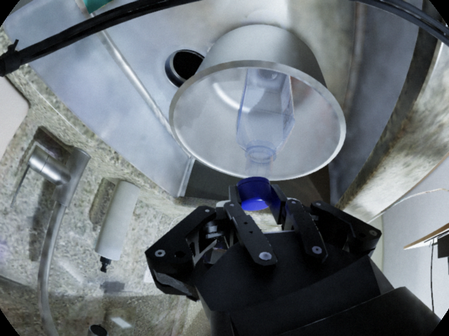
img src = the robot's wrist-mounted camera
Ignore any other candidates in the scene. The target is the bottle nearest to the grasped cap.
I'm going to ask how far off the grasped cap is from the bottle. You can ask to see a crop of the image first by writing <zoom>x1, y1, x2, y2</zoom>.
<zoom>220, 150, 320, 250</zoom>
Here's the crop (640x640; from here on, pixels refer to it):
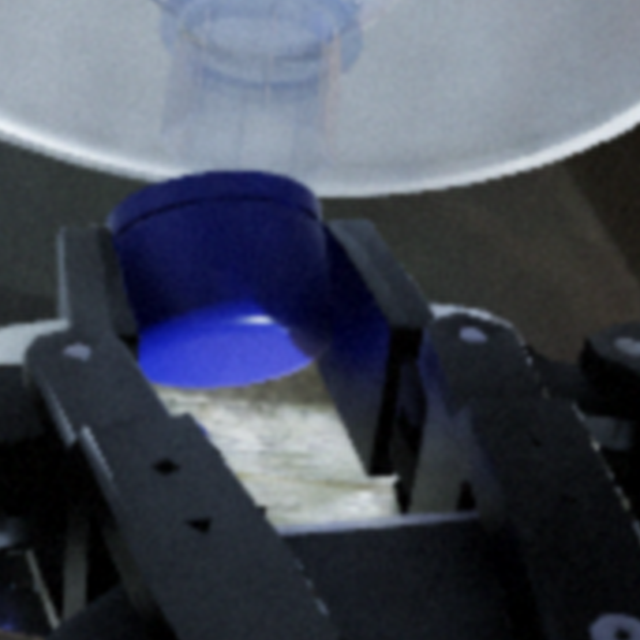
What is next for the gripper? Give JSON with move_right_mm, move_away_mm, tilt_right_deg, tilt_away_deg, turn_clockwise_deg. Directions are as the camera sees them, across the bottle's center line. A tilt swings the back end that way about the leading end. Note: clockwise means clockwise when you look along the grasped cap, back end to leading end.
{"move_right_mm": 3.7, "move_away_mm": -5.1, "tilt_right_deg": -13, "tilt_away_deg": 2, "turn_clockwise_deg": 0}
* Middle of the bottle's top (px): (247, 152)
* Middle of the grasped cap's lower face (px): (213, 220)
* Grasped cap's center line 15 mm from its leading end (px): (223, 315)
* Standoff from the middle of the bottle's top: 9 mm
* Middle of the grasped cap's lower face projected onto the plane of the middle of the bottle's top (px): (220, 164)
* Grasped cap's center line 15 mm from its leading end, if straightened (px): (199, 315)
